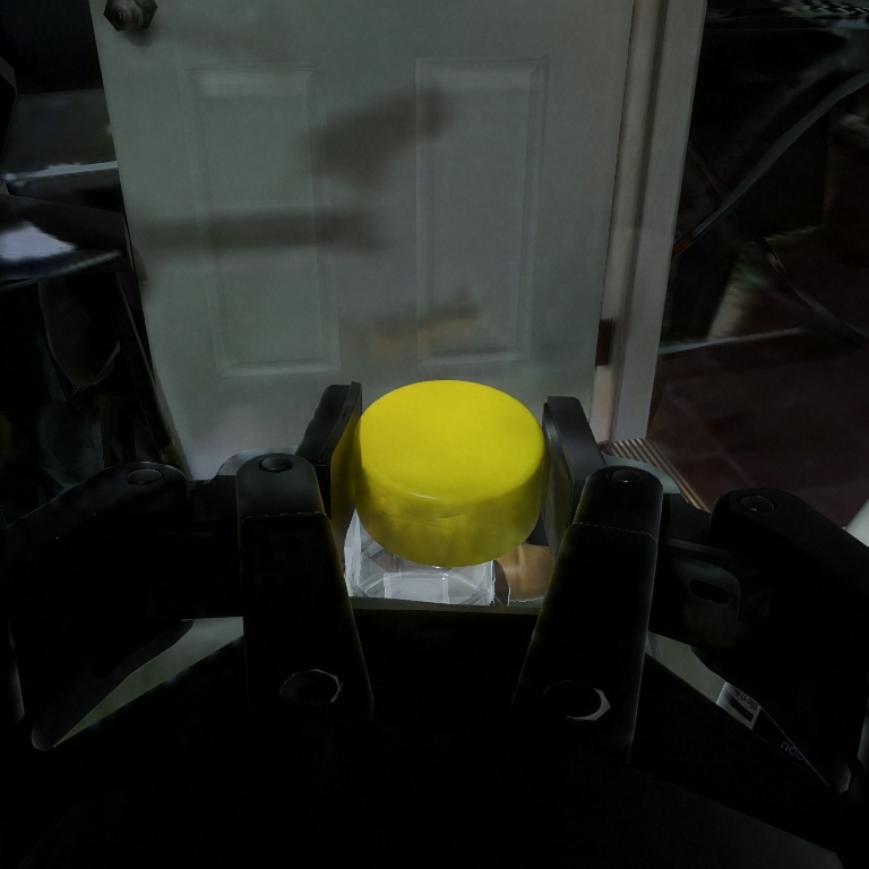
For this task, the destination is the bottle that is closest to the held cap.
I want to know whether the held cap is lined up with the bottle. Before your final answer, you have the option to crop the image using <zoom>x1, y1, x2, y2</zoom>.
<zoom>210, 310, 600, 700</zoom>
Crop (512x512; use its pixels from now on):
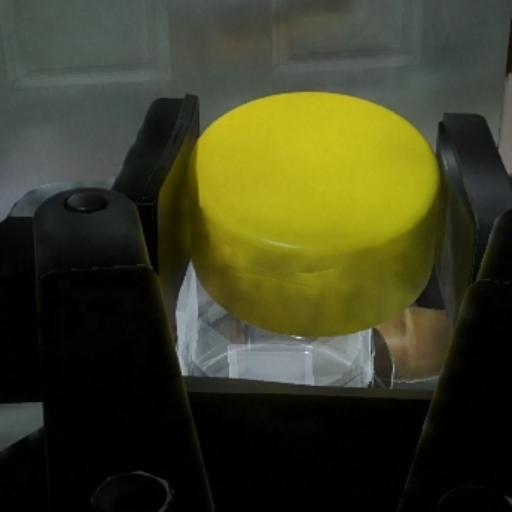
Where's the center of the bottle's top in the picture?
(275, 286)
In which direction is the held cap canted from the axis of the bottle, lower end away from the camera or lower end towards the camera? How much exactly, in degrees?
6° away
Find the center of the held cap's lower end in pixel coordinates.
(312, 250)
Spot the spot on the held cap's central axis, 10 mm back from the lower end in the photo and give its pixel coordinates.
(313, 197)
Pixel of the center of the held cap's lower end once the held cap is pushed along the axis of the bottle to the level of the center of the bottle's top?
(311, 272)
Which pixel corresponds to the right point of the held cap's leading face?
(433, 251)
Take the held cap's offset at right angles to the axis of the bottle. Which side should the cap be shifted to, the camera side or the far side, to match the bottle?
The camera side, 3 mm.
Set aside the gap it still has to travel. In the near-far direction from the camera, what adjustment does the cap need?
Move it nearer the camera.
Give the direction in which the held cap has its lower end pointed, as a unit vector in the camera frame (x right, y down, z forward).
[-0.01, 0.78, 0.63]
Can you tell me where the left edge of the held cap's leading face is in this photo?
(190, 249)
